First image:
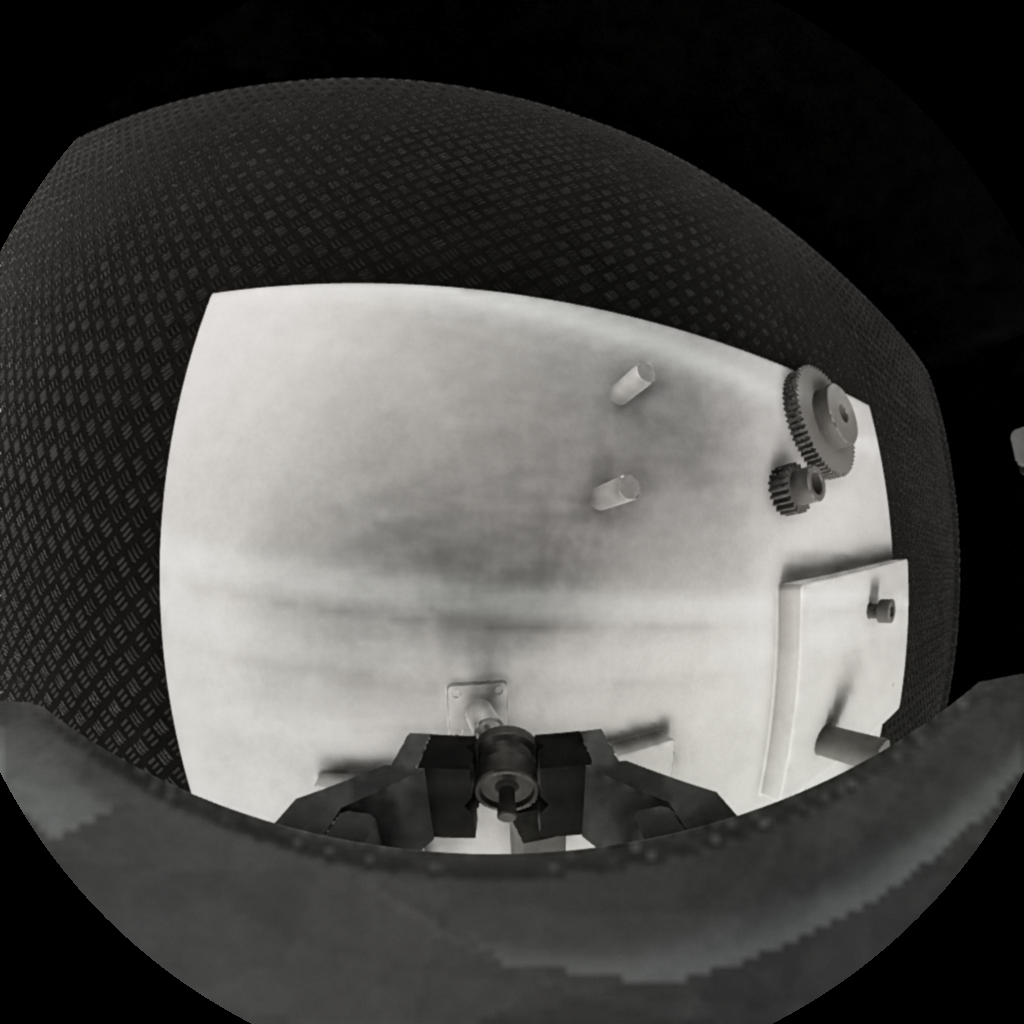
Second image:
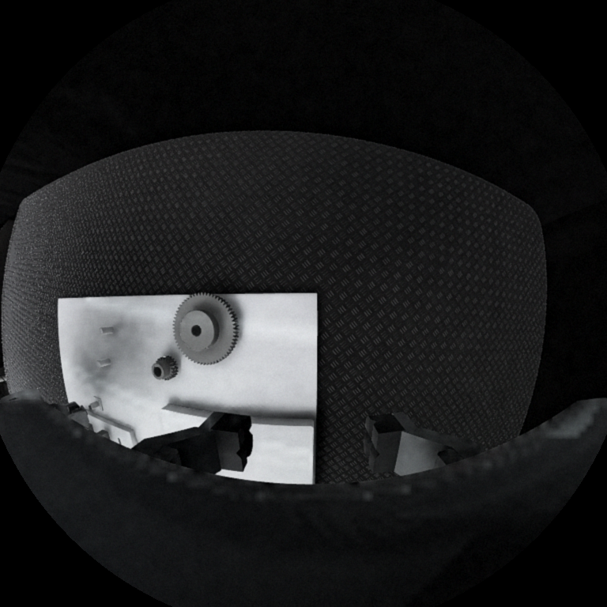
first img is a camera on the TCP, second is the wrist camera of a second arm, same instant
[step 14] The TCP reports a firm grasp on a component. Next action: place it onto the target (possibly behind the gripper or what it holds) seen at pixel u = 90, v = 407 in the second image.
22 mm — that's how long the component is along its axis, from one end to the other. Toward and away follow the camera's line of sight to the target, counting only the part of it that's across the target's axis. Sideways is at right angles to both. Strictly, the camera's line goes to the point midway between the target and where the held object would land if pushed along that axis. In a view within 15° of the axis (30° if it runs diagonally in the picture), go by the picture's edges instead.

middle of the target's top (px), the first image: (488, 731)
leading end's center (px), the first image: (506, 748)
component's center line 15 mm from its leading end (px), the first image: (506, 792)
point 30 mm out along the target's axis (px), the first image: (520, 787)
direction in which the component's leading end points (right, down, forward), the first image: [-0.02, -0.10, 0.99]
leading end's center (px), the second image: (84, 410)
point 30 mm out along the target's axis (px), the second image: (73, 413)
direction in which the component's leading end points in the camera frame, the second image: [0.26, -0.22, 0.94]
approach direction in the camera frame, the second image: [0.03, 0.03, 1.00]
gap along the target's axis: 11.1 mm
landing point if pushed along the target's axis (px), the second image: (90, 407)
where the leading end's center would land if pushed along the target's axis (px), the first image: (496, 730)

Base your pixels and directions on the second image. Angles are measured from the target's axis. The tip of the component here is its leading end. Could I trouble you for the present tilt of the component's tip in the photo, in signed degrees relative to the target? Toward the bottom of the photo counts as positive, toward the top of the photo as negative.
-7°

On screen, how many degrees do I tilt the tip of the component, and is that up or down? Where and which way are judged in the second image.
7°, down

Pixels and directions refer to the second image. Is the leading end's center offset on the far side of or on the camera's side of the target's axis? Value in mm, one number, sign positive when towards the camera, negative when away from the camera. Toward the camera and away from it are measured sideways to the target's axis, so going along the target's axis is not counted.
1.6

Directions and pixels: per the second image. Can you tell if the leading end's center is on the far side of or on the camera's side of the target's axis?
camera's side

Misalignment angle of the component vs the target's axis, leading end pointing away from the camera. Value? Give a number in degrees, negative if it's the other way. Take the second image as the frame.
-18

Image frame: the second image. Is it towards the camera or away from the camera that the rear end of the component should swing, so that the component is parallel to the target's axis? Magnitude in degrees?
towards, 18°

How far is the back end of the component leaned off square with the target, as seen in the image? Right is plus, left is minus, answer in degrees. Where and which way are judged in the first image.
-18°

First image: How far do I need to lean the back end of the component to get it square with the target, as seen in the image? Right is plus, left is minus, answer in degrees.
18°

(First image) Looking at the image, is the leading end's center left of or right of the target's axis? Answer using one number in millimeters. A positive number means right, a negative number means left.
1.7

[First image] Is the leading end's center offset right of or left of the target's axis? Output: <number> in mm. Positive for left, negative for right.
-1.7
